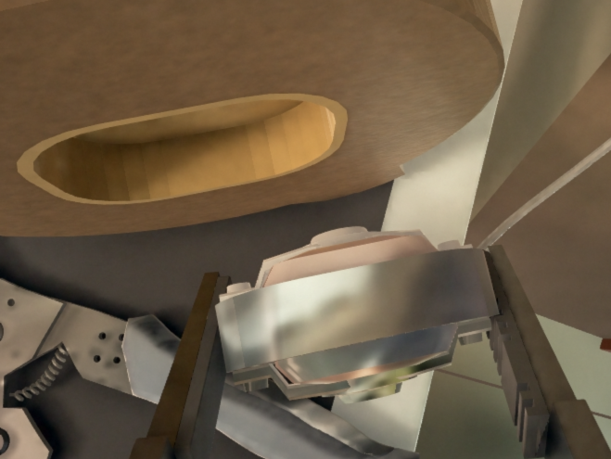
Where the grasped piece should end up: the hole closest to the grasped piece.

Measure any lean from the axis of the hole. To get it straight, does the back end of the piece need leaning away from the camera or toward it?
Away from the camera

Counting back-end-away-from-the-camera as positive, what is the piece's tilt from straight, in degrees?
-2 degrees

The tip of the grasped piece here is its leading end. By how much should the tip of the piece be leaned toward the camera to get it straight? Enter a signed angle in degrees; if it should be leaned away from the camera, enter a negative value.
2°

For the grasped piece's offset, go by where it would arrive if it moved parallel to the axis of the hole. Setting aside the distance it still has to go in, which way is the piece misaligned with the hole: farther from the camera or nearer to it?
Farther

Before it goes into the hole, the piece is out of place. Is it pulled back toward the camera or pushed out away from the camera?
Pushed out

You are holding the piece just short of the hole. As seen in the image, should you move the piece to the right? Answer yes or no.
No

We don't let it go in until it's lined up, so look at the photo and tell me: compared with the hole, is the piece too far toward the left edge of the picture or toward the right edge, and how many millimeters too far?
Toward the right edge, 28.4 mm

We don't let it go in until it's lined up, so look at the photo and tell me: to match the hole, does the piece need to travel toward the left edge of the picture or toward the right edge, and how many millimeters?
Toward the left edge, 28.4 mm
